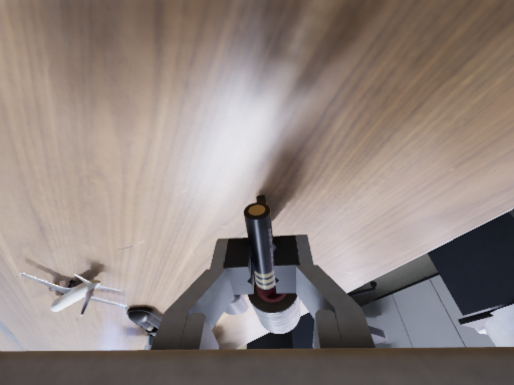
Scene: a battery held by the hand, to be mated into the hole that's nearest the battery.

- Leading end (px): (266, 281)
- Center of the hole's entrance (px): (272, 285)
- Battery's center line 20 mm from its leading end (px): (262, 253)
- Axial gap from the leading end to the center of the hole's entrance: 19 mm
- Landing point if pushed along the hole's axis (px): (271, 296)
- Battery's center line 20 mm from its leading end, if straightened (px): (260, 261)

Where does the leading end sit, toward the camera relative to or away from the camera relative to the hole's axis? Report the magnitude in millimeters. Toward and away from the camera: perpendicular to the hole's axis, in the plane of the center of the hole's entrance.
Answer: Toward, 6 mm

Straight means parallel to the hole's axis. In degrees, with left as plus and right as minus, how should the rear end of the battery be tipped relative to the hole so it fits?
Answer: +5°

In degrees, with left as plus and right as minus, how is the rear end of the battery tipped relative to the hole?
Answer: -5°

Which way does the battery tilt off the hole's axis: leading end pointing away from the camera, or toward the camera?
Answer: Toward

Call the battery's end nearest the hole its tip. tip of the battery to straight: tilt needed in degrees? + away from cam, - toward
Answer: +10°
